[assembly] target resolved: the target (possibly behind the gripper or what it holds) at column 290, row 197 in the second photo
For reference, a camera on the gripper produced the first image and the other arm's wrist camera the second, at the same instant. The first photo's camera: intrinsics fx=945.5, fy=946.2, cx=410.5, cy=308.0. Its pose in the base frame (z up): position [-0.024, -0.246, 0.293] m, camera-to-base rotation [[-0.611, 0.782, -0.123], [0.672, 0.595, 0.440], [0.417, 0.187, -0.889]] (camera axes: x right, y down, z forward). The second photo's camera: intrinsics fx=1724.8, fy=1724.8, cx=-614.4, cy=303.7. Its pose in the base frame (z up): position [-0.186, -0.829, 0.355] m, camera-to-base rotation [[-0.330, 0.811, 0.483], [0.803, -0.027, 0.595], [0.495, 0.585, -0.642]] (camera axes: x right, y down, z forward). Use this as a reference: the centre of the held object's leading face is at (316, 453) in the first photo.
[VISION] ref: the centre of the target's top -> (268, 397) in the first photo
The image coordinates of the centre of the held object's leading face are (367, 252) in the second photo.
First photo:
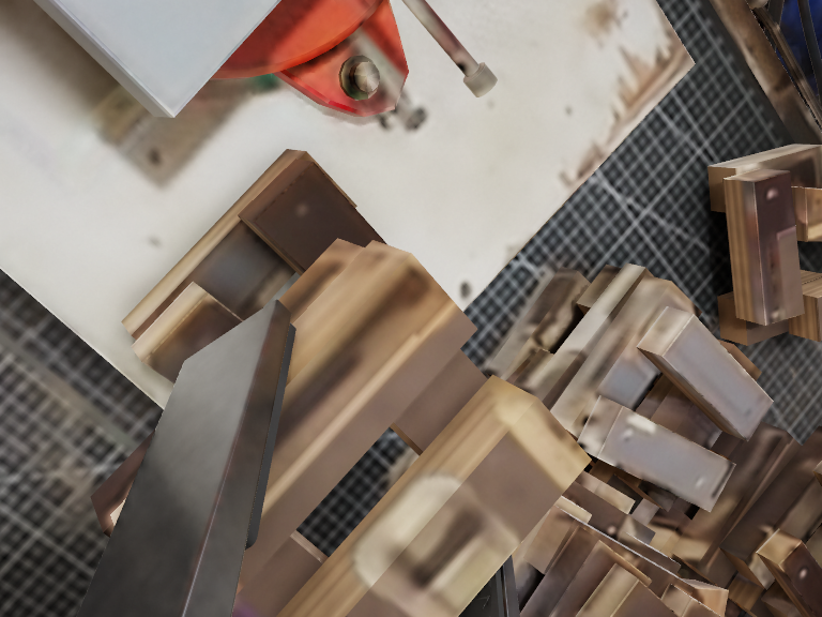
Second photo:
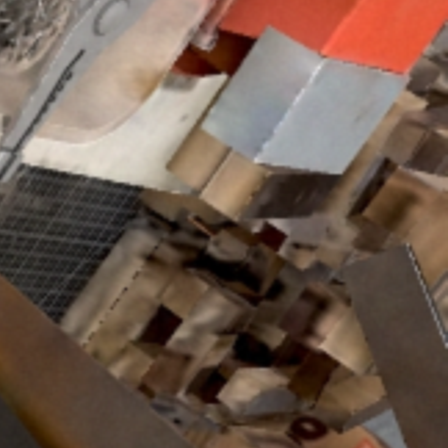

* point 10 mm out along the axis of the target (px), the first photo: (280, 408)
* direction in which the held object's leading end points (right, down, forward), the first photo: [-0.43, -0.20, 0.88]
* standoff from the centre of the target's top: 35.0 mm
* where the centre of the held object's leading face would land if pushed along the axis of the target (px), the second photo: (289, 201)
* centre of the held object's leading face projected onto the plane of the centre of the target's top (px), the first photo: (269, 407)
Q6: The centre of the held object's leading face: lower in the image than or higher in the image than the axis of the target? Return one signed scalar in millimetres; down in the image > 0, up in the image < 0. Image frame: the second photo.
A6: 1.3
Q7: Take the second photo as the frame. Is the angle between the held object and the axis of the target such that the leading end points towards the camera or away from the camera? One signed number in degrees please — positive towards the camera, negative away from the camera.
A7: 1
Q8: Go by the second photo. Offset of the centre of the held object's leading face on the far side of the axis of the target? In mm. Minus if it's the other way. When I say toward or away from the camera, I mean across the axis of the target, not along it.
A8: 2.2
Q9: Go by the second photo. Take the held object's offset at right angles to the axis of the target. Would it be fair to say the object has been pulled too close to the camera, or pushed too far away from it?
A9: pushed
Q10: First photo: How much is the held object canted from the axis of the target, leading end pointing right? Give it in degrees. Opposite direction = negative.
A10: -1
